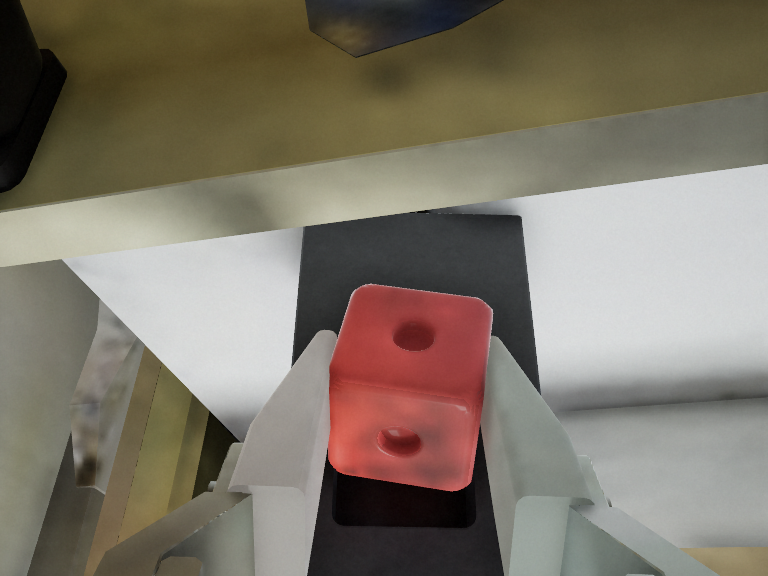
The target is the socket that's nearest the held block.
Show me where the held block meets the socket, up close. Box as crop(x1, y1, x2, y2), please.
crop(260, 216, 620, 576)
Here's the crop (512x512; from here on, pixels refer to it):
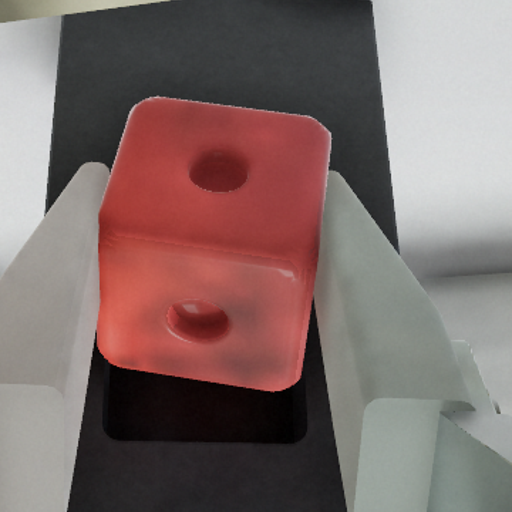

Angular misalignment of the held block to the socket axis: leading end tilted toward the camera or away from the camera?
Toward

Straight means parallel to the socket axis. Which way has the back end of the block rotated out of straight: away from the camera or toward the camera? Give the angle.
Away from the camera, 14°

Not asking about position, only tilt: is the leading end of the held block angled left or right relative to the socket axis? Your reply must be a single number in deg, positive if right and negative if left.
+1

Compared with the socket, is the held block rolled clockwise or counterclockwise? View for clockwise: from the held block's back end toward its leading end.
Clockwise

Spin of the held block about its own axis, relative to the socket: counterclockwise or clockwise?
Clockwise

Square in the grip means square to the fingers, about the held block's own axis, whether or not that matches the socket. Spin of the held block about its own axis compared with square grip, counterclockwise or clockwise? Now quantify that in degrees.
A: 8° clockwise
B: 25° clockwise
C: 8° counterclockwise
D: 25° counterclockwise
A

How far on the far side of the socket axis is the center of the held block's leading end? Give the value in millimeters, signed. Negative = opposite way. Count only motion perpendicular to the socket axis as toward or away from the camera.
+5

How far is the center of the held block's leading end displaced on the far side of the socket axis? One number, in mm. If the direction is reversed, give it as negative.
+5
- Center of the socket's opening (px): (204, 344)
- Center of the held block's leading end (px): (210, 307)
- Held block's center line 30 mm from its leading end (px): (217, 183)
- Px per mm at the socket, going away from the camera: 5.4
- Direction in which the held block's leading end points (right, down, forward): [-0.02, 0.75, 0.66]
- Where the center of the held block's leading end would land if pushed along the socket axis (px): (209, 320)
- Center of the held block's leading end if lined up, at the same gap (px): (206, 331)
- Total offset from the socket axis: 5 mm
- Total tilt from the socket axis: 14°
